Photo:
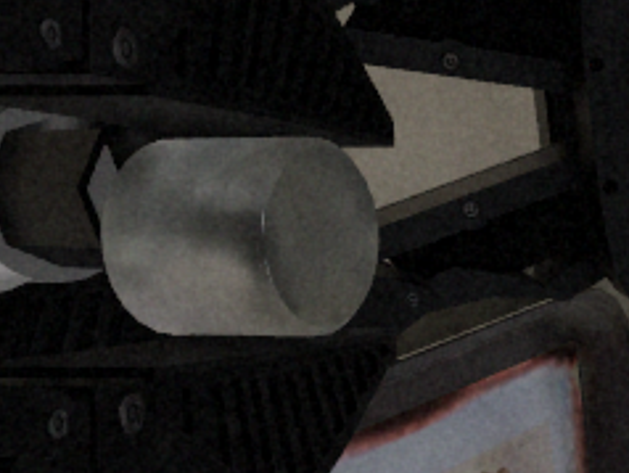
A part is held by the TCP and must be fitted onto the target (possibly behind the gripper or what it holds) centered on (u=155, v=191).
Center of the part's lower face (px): [179, 237]
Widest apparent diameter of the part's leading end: 196 px
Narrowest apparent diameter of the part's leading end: 145 px
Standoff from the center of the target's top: 5 mm
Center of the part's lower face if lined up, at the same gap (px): [178, 191]
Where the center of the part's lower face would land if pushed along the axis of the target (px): [157, 236]

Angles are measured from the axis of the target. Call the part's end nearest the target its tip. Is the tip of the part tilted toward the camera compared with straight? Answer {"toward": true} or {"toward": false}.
{"toward": true}

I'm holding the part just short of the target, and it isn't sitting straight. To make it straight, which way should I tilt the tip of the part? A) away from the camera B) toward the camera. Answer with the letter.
A

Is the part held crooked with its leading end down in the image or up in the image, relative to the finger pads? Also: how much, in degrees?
0.0 degrees
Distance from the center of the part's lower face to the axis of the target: 7 mm
